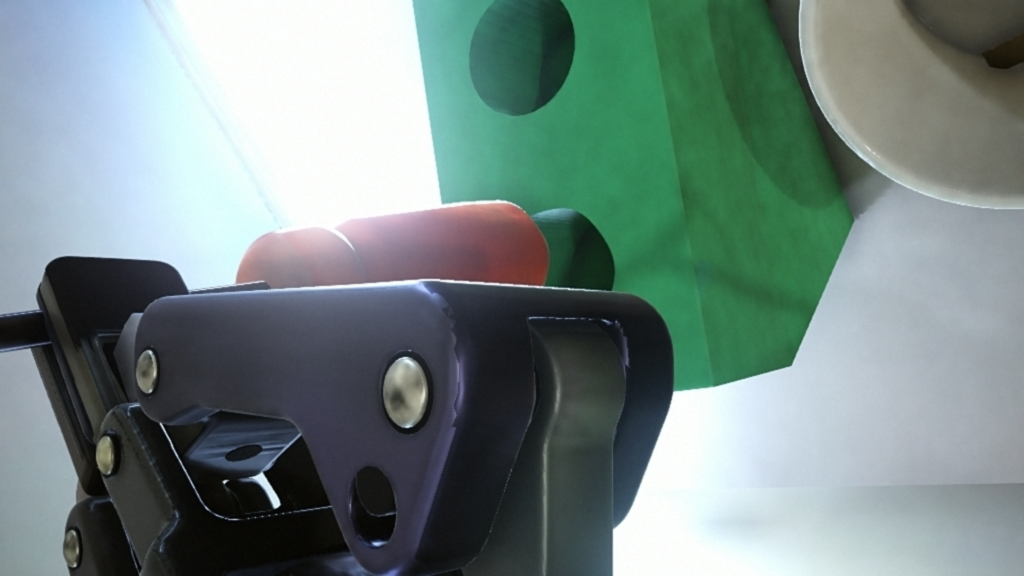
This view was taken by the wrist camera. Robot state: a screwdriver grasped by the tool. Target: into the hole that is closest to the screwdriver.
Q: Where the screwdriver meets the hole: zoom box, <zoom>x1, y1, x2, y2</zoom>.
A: <zoom>270, 0, 790, 520</zoom>
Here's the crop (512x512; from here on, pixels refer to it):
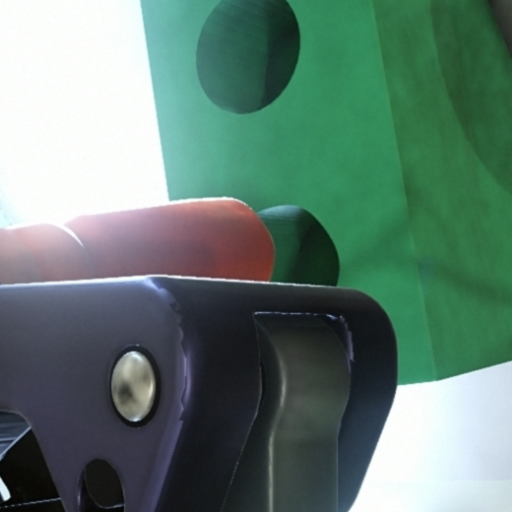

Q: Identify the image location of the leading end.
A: [232, 255]

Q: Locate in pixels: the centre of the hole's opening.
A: [280, 270]

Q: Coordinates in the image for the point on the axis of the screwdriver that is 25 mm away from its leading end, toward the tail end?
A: [178, 263]

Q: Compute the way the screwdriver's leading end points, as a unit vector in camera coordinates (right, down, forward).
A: [0.55, -0.11, 0.82]

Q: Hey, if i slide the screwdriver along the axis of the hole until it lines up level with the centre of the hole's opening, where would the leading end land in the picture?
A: [253, 255]

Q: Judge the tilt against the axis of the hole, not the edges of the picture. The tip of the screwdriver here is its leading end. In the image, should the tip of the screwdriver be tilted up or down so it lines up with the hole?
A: down

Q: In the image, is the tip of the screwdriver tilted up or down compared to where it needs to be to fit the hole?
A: up

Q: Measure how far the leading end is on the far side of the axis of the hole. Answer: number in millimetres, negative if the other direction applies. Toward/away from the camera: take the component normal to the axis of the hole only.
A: 9.7

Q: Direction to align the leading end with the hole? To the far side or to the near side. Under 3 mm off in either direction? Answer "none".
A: near side

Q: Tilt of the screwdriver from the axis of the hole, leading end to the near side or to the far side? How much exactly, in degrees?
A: 1° to the far side
